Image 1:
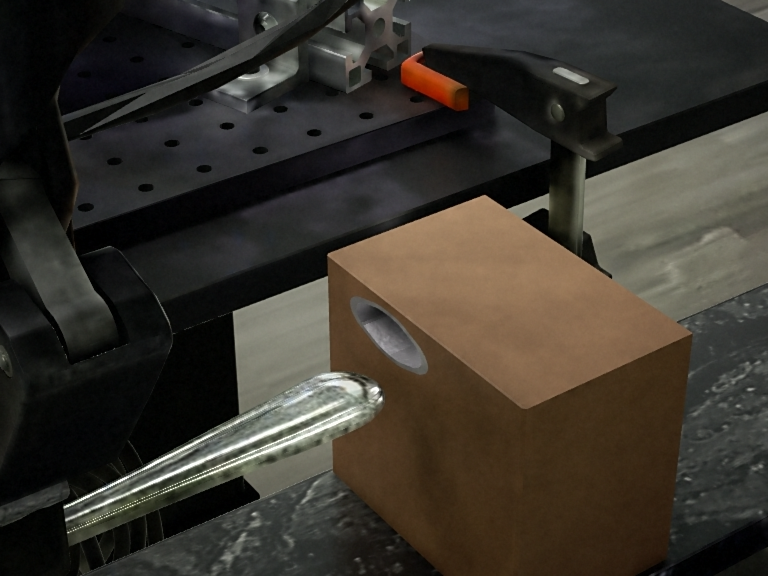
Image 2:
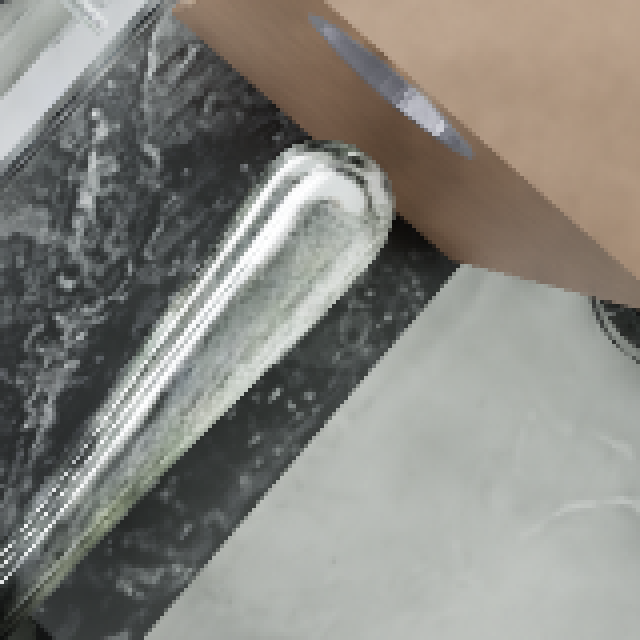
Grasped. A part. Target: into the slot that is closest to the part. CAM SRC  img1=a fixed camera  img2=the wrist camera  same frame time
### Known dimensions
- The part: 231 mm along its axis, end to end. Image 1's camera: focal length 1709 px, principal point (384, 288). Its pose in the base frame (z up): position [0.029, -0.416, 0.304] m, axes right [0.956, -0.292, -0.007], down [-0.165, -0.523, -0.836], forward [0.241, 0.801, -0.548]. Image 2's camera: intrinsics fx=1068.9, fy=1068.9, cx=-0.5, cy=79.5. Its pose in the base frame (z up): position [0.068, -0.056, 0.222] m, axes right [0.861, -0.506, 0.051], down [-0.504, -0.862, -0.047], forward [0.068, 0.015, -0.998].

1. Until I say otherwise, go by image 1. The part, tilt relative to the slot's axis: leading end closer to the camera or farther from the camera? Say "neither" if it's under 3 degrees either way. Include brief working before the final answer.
Leading end at (375, 384)
50 mm back along its center line: (198, 464)
If it were straight, that would be at (198, 459)
The difference has a component of 1.3 px farther from the camera
At about 1.55 px/mm, that's 1.3 / 1.55 = 0.8 mm
Its rear end leans asin(0.8 / 50) = 1° that way, so its leading end points closer to the camera
Answer: neither
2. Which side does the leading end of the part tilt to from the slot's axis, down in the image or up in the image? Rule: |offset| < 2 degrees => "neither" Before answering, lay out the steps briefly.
Leading end at (375, 384)
50 mm back along its center line: (198, 464)
If it were straight, that would be at (198, 459)
The difference has a component of 4.5 px down in the image
At about 4.34 px/mm, that's 4.5 / 4.34 = 1.0 mm
Its rear end leans asin(1.0 / 50) = 1° that way, so its leading end points up in the image
Answer: neither
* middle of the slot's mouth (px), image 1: (387, 334)
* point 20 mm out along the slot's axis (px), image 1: (320, 362)
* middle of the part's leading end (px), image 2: (369, 158)
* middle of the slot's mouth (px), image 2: (390, 86)
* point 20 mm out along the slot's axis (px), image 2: (306, 185)
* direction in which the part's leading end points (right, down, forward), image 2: [0.66, -0.75, 0.04]
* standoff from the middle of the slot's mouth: 8.6 mm
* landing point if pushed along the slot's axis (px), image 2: (404, 117)
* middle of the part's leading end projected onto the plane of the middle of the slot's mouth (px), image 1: (404, 372)
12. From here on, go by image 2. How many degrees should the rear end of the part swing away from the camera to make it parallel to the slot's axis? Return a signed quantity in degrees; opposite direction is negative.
-1
